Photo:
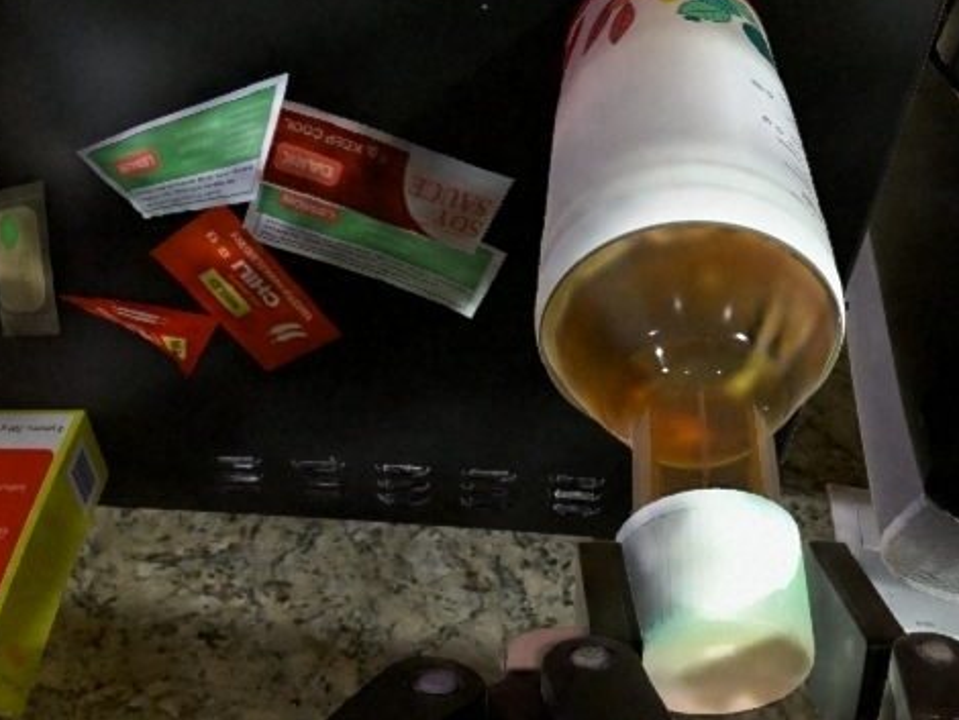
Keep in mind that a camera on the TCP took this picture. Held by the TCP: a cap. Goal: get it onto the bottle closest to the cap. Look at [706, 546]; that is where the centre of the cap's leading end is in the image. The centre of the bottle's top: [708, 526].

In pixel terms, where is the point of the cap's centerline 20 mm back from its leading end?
[712, 647]

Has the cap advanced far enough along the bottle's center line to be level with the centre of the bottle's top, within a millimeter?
No

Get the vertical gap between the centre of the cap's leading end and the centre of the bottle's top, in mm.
7.8 mm

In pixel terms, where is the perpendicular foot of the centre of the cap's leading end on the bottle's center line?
[710, 561]

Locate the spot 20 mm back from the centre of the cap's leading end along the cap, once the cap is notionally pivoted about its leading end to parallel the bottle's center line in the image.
[713, 646]

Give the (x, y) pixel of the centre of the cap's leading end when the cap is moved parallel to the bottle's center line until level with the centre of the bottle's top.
[704, 511]

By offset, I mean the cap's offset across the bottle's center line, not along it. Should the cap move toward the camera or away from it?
away

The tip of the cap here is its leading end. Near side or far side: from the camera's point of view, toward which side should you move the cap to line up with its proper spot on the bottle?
Far side
